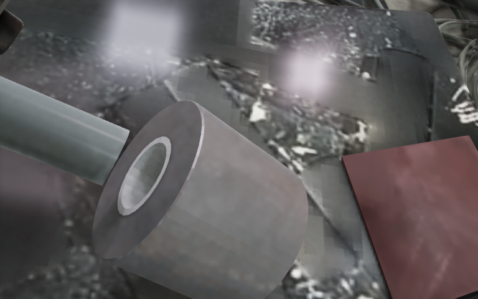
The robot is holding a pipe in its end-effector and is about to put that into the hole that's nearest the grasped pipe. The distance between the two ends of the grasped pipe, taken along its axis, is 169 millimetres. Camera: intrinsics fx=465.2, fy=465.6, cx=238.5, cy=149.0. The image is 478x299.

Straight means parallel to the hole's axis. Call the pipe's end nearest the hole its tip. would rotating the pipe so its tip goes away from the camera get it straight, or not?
yes

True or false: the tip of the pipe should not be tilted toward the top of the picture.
True

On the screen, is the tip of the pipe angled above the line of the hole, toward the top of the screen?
Yes

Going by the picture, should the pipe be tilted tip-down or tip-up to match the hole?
tip-down
